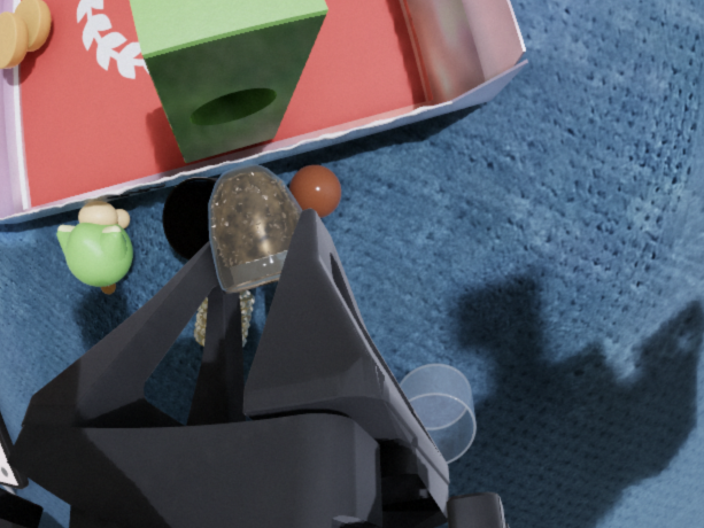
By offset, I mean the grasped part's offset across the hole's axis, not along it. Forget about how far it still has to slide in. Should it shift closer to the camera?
No
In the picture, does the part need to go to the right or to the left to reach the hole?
It needs to go to the right.
